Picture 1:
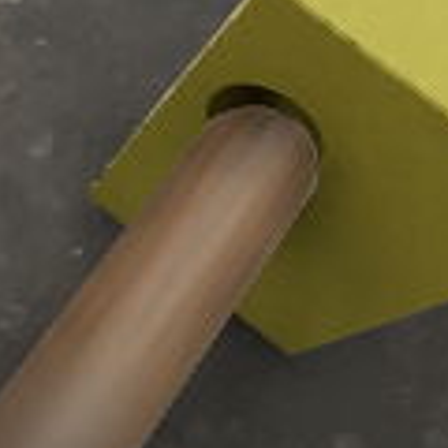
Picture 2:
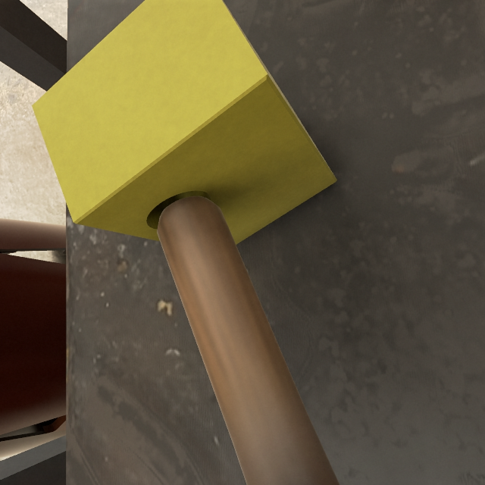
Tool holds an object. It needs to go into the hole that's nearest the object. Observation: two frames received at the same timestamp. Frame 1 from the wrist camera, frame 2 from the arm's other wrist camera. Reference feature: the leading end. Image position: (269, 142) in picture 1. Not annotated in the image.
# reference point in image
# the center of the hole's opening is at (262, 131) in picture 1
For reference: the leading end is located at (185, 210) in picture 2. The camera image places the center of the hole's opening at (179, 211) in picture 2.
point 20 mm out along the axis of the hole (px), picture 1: (208, 207)
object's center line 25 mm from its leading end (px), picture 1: (204, 233)
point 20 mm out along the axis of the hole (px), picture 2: (203, 263)
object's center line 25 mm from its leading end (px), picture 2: (211, 277)
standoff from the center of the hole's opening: 1 mm
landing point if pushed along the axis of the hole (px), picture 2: (183, 207)
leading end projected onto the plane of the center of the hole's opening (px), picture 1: (272, 138)
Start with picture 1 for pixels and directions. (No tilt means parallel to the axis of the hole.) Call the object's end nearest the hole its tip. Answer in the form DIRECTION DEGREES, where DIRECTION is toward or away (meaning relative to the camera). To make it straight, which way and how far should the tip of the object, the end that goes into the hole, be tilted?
toward 5.0
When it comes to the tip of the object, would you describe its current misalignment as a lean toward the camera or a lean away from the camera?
Away
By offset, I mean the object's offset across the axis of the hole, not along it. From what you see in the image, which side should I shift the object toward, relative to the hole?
The left
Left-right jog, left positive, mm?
2 mm
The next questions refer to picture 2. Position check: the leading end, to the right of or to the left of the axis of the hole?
right
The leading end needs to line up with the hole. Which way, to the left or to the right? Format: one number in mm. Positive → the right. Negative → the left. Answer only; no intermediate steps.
-2
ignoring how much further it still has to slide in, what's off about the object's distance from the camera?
it's too close
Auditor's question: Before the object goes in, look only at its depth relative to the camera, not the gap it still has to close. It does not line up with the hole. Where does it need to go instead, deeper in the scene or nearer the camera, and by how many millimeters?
Deeper in the scene, 1 mm
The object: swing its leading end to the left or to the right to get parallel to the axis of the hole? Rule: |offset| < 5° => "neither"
neither
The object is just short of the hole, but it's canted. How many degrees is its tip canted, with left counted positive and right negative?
-3.2°
